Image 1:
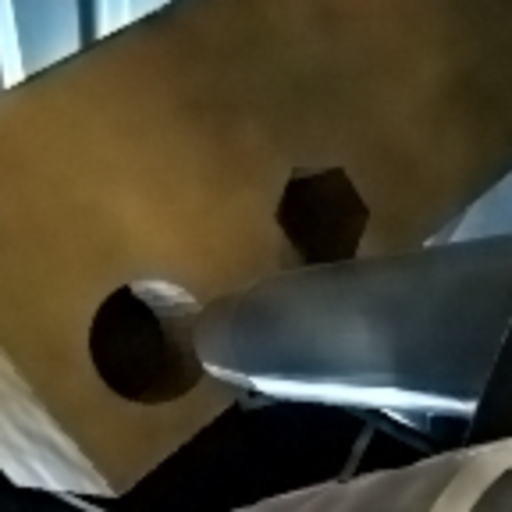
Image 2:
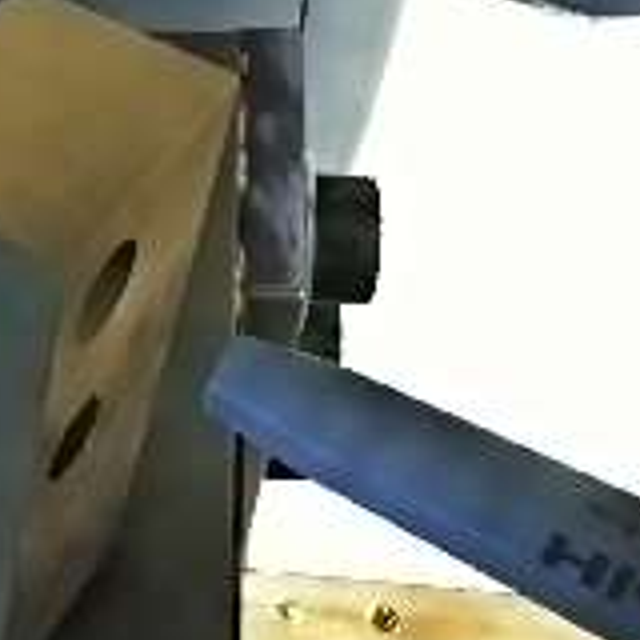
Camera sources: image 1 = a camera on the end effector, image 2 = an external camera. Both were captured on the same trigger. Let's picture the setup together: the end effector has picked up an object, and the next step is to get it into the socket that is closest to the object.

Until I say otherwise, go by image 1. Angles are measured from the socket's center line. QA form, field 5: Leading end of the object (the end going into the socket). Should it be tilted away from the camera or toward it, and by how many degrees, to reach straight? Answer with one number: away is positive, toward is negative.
-2°
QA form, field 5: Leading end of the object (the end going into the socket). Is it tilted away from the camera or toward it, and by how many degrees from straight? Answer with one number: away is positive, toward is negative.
2°
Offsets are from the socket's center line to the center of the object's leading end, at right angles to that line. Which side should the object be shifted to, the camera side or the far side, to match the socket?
The camera side, 2 mm.
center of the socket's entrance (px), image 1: (153, 341)
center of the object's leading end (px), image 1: (235, 337)
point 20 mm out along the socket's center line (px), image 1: (242, 333)
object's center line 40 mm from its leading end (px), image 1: (469, 329)
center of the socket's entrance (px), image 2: (106, 293)
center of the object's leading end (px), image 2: (222, 370)
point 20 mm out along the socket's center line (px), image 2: (266, 377)
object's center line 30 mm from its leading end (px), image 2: (491, 503)
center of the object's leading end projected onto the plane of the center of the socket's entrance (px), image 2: (99, 306)
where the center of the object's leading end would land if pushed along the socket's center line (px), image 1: (167, 342)
